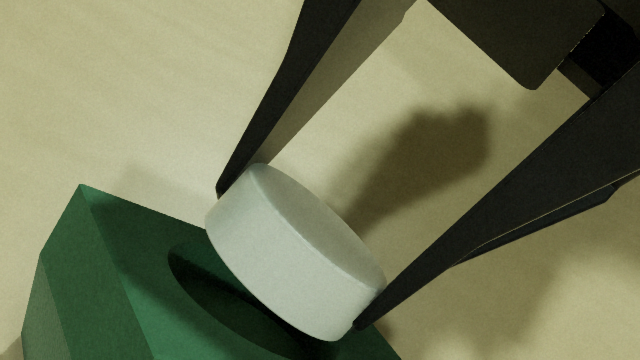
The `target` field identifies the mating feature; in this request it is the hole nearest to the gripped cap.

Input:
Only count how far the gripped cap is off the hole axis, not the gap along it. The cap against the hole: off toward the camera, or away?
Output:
away
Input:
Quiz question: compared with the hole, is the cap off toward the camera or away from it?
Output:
Away from it
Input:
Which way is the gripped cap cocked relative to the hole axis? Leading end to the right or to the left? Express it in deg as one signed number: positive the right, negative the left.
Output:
-10.1
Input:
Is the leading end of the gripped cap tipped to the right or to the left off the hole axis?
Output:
Left
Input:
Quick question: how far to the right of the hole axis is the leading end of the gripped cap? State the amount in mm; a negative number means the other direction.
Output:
0.5
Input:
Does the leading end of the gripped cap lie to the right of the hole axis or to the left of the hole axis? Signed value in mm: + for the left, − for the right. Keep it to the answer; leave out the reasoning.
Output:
-0.5
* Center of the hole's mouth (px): (255, 299)
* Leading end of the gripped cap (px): (274, 273)
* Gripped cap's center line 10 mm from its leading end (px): (301, 244)
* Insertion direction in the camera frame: [-0.52, 0.83, 0.18]
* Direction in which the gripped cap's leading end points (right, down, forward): [-0.66, 0.73, 0.18]
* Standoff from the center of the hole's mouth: 5.0 mm
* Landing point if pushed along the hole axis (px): (264, 290)
